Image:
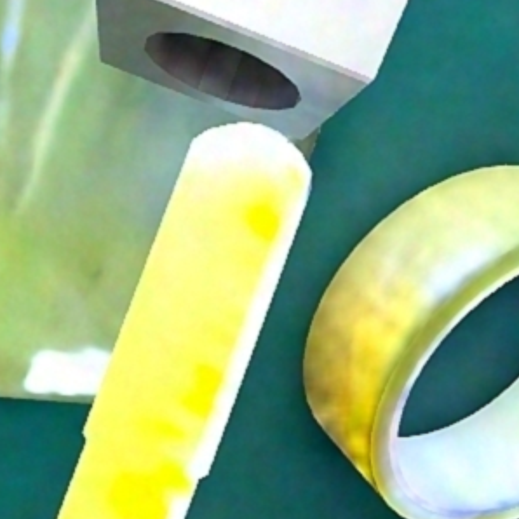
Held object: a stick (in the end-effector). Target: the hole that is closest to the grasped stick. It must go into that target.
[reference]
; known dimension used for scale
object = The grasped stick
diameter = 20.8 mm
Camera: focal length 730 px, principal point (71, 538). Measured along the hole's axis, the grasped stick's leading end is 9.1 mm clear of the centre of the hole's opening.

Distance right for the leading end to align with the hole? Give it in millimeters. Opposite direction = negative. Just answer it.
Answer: -10
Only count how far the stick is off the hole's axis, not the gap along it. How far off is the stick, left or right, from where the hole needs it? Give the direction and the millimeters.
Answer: 10 mm right
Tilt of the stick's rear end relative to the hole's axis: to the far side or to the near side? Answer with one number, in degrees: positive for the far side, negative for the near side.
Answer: -22
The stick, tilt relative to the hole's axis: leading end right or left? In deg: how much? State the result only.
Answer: 0 degrees
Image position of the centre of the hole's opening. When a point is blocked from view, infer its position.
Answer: (221, 73)
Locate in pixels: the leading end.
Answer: (254, 154)
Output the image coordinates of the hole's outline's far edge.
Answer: (215, 97)
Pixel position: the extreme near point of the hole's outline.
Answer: (228, 44)
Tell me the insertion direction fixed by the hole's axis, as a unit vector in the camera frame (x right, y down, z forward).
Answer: [0.33, -0.89, -0.31]
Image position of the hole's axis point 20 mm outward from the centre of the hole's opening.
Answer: (174, 202)
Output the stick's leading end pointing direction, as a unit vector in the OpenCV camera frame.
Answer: [0.35, -0.94, 0.06]
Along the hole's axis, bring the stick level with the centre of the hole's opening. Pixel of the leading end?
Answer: (277, 94)
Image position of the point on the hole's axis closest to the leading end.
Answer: (199, 134)
